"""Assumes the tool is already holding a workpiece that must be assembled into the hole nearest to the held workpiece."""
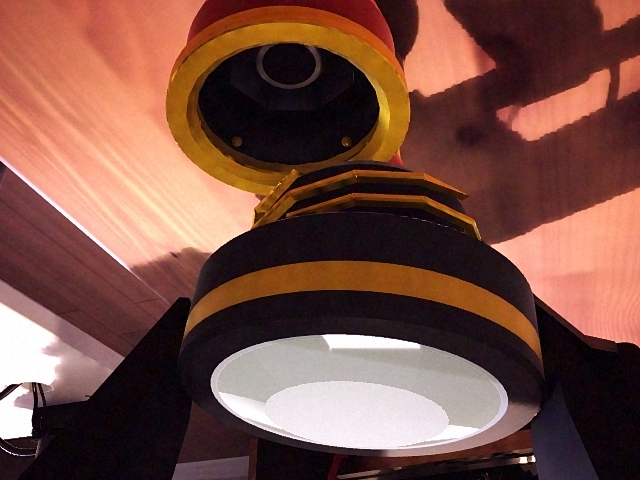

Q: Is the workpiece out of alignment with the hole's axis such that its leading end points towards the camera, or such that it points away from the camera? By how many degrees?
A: Away, 2 degrees
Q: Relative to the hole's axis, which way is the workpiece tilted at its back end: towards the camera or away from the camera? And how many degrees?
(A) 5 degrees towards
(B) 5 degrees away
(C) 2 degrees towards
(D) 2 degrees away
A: C
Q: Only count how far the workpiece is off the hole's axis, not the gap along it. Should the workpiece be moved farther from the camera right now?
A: Yes
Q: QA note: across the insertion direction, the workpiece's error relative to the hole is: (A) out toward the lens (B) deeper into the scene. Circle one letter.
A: A
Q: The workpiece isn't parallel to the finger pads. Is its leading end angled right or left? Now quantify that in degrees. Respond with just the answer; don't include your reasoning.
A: 0 degrees
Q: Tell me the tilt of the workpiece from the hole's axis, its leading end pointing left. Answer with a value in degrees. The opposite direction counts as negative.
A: -6
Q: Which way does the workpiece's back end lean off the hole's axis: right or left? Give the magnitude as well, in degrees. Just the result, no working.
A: Left, 6 degrees
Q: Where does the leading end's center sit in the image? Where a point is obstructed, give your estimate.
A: (366, 212)
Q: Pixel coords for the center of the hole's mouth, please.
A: (288, 124)
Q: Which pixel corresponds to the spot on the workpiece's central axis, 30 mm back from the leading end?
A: (357, 370)
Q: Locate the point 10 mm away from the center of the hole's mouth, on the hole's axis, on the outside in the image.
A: (288, 158)
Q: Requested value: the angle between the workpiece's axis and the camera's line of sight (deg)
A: 51 degrees
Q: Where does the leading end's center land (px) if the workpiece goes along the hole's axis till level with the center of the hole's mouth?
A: (357, 83)
